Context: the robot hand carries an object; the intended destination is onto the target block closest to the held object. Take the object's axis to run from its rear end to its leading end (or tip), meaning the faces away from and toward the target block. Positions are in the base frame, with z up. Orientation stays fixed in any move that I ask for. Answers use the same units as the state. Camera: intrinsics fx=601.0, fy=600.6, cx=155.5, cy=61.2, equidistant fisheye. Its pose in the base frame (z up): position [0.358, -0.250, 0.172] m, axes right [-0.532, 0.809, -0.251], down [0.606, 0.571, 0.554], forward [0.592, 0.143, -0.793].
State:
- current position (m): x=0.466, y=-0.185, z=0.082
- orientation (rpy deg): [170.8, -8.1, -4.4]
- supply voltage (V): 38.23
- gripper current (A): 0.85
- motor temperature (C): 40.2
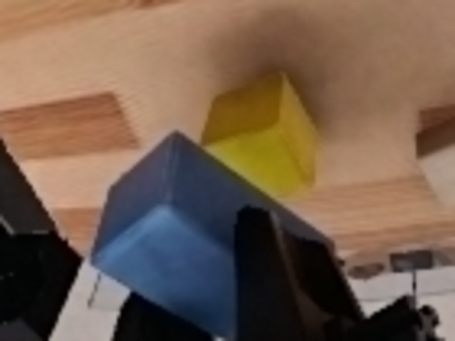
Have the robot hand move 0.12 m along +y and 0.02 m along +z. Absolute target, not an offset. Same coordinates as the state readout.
x=0.466, y=-0.065, z=0.102

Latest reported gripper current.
0.85 A
